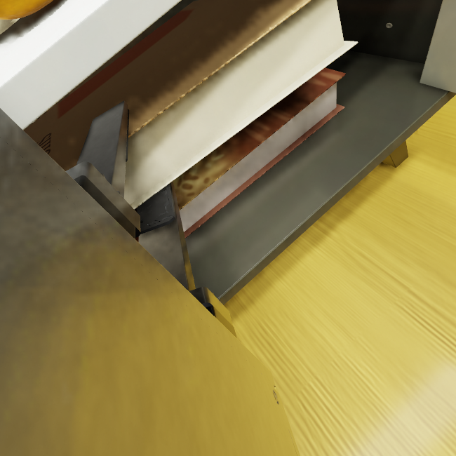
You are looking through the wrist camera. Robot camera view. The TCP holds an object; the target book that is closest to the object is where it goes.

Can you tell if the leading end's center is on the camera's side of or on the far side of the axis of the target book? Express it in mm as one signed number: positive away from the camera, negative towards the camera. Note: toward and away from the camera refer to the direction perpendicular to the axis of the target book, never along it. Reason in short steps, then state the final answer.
Leading end at (146, 122), target book at (165, 130)
Gap along the axis ≈ 42.6 mm
Pushed straight on, it lands at (167, 152)
Its miss has a component of 18.6 px towards the camera
Scale that way ≈ 0.66 px/mm
Offset = 18.6 / 0.66 = 28.2 mm
Final answer: -28.2
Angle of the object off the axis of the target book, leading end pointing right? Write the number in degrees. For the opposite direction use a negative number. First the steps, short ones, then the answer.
Leading end at (146, 122)
30 mm back along its center line: (127, 94)
If it were straight, that would be at (129, 96)
The difference has a component of 0.6 px left
At about 1.26 px/mm, that's 0.6 / 1.26 = 0.5 mm
Its top leans asin(0.5 / 30) = 1° that way, so its leading end points right
Final answer: 1
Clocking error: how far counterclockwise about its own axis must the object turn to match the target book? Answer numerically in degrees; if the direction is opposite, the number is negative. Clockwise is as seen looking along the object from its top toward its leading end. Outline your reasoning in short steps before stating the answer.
Across its leading end, its midline runs from (36, 205) to (259, 38)
Matched to the target book, that would run from (36, 209) to (254, 38)
So it's rolled about 3° clockwise
Final answer: 3
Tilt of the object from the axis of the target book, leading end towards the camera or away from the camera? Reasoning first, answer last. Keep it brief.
Leading end at (146, 122)
30 mm back along its center line: (127, 94)
If it were straight, that would be at (129, 96)
The difference has a component of 3.5 px away from the camera
At about 0.62 px/mm, that's 3.5 / 0.62 = 5.6 mm
Its top leans asin(5.6 / 30) = 11° that way, so its leading end points towards the camera
Final answer: Towards
